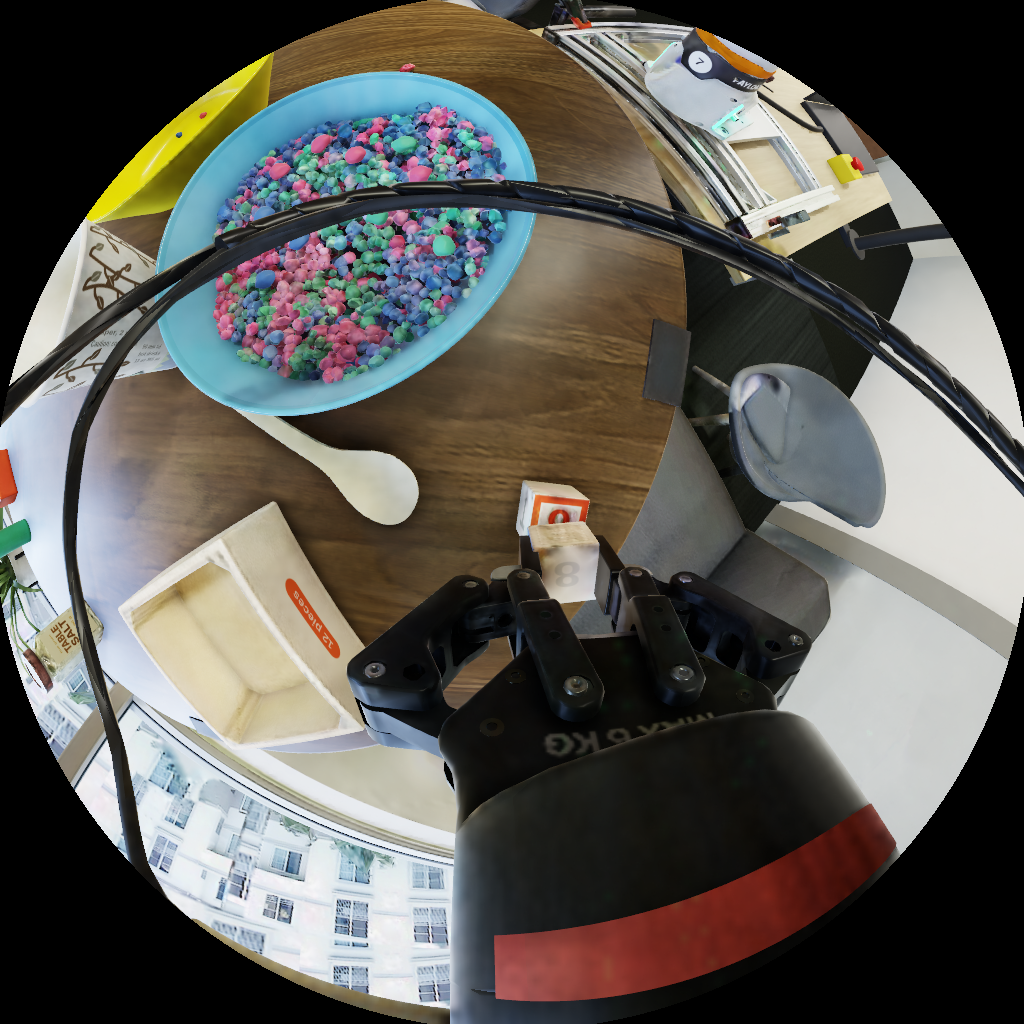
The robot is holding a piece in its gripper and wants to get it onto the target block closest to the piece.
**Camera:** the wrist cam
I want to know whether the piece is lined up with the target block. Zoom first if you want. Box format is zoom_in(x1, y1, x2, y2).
zoom_in(460, 480, 620, 640)
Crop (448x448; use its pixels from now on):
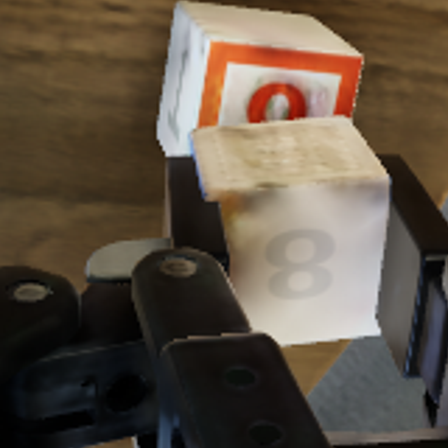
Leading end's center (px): [270, 194]
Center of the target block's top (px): [275, 125]
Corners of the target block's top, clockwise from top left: [208, 37], [367, 54], [335, 206], [182, 196]
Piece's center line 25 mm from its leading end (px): [294, 259]
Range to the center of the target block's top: 18.0 cm
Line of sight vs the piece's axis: 26.1°
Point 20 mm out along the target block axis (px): [307, 167]
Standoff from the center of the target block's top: 3.3 mm
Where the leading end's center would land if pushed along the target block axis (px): [265, 187]
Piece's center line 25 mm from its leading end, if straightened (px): [311, 256]
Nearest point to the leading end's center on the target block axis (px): [280, 132]
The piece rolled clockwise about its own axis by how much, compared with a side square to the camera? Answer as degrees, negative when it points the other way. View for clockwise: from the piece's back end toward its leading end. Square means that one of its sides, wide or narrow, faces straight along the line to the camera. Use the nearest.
17.3
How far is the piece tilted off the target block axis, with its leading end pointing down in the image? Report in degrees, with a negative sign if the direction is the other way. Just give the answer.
-0.7
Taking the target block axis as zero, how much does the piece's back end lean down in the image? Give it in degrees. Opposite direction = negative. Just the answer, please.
0.7
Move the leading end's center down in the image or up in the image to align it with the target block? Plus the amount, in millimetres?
Up, 12.0 mm
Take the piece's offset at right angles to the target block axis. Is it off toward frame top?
No
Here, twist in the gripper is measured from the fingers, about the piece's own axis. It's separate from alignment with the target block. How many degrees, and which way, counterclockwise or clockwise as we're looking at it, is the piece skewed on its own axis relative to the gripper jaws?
5.2 degrees counterclockwise
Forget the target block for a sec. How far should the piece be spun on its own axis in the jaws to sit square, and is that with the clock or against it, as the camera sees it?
5.2 degrees with the clock
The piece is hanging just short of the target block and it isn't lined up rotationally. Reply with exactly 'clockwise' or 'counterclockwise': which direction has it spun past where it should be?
counterclockwise
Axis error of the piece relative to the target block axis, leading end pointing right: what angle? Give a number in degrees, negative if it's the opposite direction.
6.2
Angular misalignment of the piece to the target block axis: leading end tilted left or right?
Right
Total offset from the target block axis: 12.0 mm
